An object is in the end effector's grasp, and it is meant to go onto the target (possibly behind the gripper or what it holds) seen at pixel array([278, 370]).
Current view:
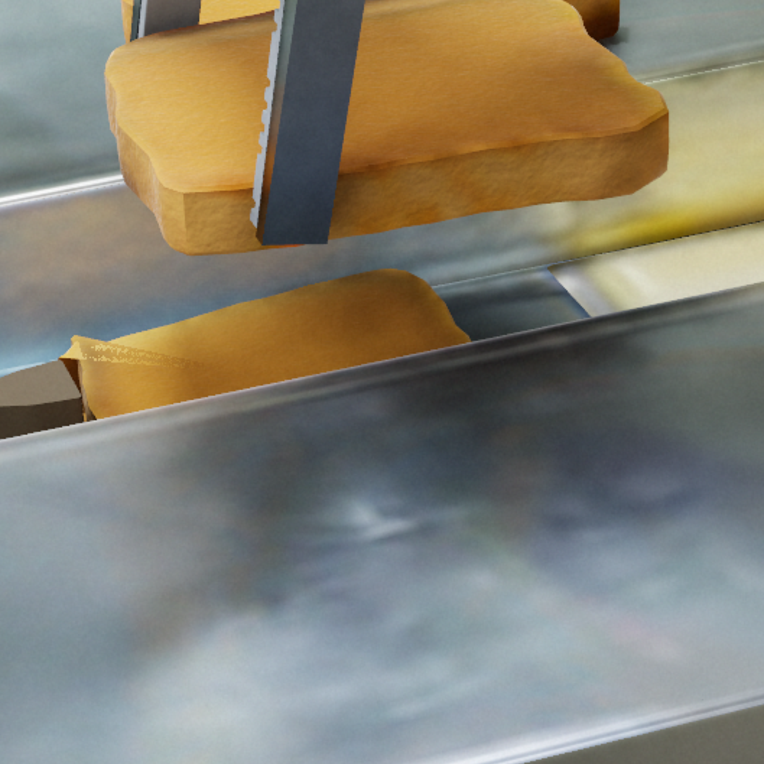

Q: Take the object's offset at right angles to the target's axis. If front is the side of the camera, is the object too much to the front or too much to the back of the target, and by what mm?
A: Too much to the back, 10.0 mm.

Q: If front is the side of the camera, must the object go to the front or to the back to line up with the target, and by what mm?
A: To the front, 10.0 mm.

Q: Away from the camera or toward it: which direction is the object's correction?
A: Toward the camera.

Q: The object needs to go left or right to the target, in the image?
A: Left

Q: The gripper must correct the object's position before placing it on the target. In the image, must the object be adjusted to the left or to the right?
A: To the left

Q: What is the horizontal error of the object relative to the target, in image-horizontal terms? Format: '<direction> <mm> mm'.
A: right 19.9 mm
